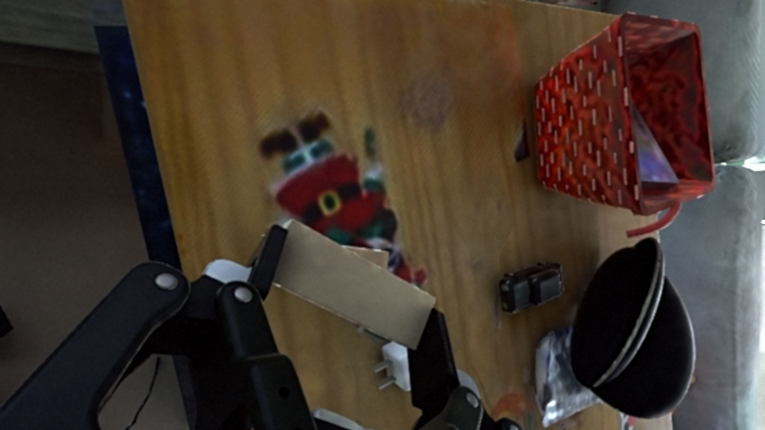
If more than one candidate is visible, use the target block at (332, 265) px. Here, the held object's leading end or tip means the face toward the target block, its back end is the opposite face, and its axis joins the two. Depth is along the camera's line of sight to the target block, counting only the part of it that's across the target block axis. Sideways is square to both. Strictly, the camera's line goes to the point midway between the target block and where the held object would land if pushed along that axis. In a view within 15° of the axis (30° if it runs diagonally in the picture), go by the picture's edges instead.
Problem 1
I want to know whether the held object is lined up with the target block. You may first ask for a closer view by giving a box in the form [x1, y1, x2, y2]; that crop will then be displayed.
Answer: [80, 50, 460, 430]
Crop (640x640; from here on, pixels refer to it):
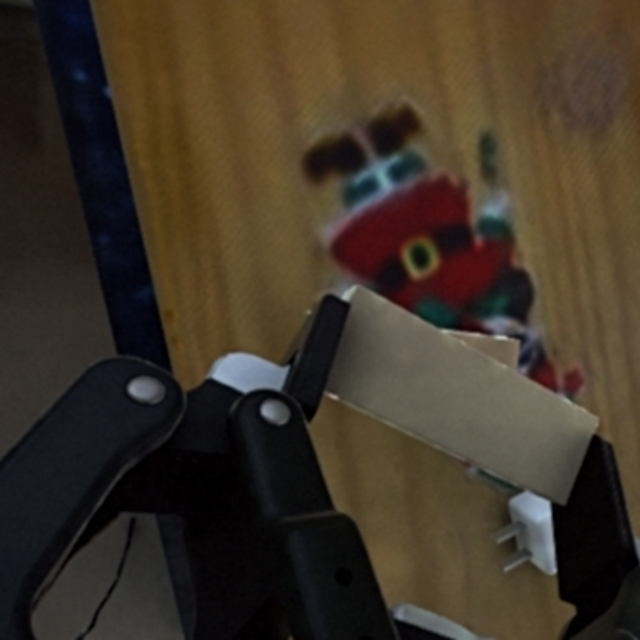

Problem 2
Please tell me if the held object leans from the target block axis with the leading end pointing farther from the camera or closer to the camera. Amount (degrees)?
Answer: 6 degrees farther

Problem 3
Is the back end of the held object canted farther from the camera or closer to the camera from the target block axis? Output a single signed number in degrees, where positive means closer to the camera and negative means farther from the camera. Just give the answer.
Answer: 6

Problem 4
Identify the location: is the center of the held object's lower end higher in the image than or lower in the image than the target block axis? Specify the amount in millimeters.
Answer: 7.2 mm lower

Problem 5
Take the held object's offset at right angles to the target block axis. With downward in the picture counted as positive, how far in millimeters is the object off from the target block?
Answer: +7.2 mm

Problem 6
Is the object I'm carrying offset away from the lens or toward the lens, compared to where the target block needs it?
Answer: It's offset toward the lens.

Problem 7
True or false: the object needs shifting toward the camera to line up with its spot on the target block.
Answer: False

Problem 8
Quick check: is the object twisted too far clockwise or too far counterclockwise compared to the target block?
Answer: clockwise

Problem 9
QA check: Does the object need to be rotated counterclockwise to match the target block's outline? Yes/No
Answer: Yes

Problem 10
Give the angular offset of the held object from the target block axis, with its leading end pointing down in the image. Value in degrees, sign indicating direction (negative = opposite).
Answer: 7

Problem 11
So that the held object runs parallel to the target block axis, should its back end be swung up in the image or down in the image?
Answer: Down

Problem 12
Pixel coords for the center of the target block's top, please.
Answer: (425, 363)

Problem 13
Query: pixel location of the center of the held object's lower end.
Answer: (448, 399)

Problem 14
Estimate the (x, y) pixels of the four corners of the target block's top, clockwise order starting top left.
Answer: (322, 316), (522, 339), (513, 404), (310, 392)

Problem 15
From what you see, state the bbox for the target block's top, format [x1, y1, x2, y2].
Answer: [310, 316, 522, 404]

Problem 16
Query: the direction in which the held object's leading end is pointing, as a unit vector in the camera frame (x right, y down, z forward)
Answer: [-0.44, 0.14, 0.89]

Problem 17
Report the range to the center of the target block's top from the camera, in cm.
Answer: 21.9 cm

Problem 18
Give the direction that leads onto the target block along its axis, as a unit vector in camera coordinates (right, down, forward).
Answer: [-0.48, -0.01, 0.88]

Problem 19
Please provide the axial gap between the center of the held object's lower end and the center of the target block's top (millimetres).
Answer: 52.1

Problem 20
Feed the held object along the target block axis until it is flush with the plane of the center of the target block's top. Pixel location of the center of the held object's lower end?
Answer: (388, 371)

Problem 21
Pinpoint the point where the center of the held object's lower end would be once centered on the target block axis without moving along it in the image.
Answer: (492, 389)
